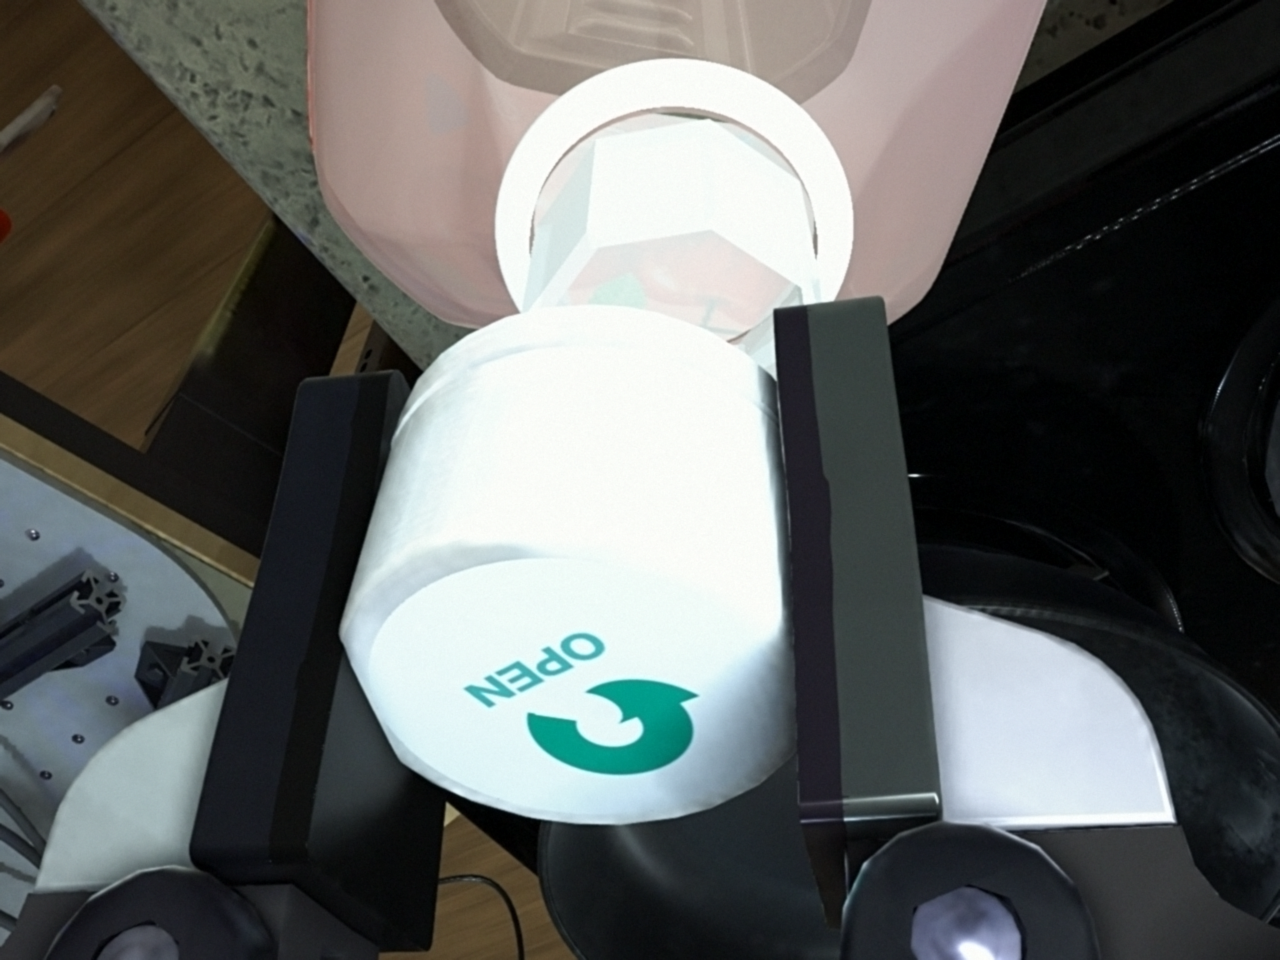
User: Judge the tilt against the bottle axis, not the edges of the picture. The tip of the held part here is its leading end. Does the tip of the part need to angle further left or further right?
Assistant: Further left

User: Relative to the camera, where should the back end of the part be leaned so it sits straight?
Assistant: Toward the camera

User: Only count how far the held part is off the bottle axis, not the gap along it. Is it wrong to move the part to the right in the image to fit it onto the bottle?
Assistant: No

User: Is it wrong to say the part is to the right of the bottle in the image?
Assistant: Yes

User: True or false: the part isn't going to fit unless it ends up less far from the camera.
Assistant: True

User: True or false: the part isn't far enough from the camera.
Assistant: False

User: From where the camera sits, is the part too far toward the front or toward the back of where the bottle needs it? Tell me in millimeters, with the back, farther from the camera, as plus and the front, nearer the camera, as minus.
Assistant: +4.8 mm
